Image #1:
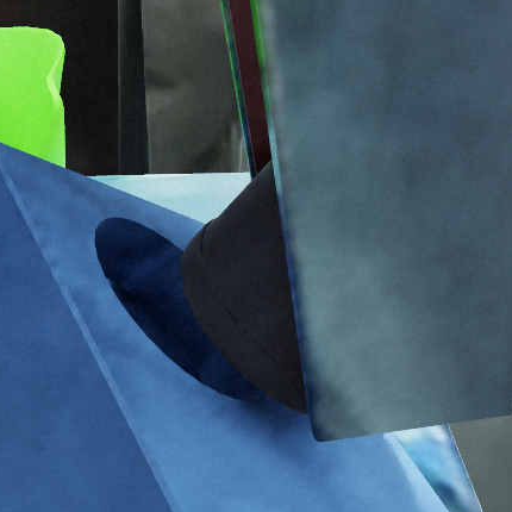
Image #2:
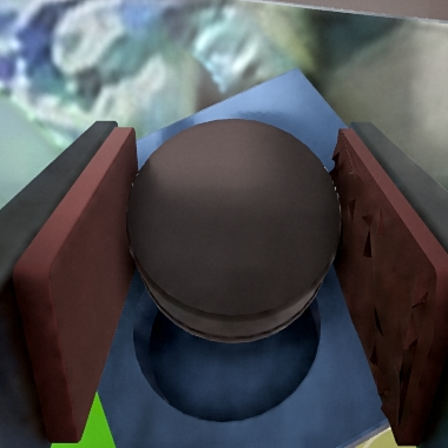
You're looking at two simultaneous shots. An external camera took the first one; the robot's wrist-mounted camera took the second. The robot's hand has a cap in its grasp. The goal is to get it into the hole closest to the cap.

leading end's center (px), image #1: [271, 320]
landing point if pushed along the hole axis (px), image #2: [235, 264]
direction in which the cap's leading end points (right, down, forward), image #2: [0.00, 0.38, 0.93]
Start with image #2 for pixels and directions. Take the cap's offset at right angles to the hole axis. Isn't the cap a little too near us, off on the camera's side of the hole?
No
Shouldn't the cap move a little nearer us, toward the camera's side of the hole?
Yes
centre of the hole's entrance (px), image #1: [184, 303]
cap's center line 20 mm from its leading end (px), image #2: [233, 207]
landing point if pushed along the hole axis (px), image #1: [239, 346]
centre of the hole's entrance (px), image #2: [225, 321]
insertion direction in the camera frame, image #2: [0.12, 0.50, 0.86]
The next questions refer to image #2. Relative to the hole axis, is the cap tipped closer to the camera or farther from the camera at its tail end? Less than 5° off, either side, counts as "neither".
closer
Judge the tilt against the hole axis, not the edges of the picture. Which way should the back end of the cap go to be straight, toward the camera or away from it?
Away from the camera, by 9°.
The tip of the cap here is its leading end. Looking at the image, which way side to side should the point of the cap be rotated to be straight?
Right
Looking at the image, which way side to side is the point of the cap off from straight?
Left
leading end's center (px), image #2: [232, 249]
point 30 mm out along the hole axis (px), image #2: [197, 249]
